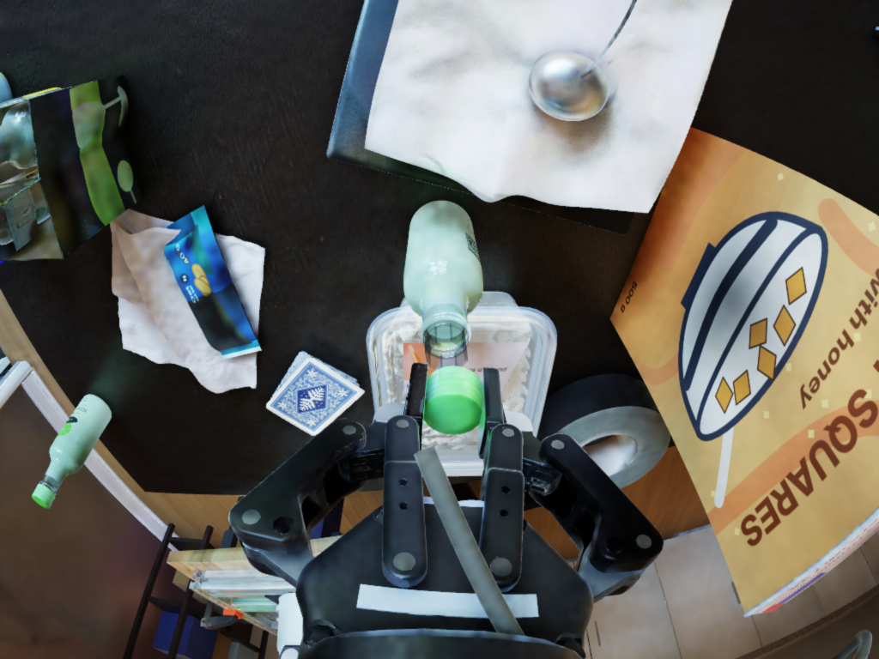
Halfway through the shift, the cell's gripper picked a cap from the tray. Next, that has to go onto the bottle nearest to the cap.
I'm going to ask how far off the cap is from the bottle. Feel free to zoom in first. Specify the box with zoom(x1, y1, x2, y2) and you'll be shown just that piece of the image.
zoom(400, 300, 530, 430)
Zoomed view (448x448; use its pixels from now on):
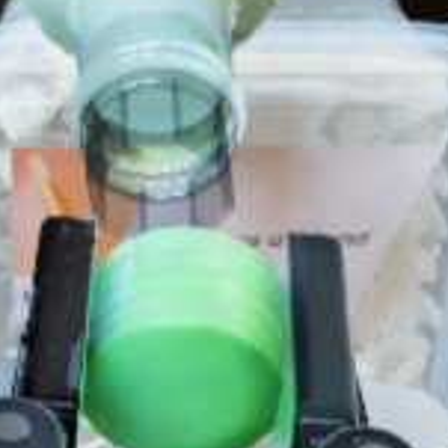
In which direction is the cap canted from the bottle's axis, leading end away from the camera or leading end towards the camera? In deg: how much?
0°
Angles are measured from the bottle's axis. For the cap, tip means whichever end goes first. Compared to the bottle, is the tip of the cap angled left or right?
Right.
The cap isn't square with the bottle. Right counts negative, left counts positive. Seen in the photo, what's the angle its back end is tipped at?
4°
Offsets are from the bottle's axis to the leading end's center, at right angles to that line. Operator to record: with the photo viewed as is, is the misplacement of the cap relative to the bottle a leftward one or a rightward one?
Rightward
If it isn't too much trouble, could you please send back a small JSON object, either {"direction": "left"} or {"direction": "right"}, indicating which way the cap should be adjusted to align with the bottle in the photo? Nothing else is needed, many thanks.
{"direction": "left"}
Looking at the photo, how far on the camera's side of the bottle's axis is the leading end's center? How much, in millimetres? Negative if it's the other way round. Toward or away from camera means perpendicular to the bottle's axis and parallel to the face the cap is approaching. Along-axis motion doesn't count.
-7
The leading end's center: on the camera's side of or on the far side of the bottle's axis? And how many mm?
far side, 7 mm
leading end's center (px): [186, 300]
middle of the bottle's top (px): [161, 194]
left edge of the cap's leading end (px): [87, 300]
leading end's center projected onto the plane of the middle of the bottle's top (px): [182, 233]
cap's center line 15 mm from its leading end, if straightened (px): [190, 383]
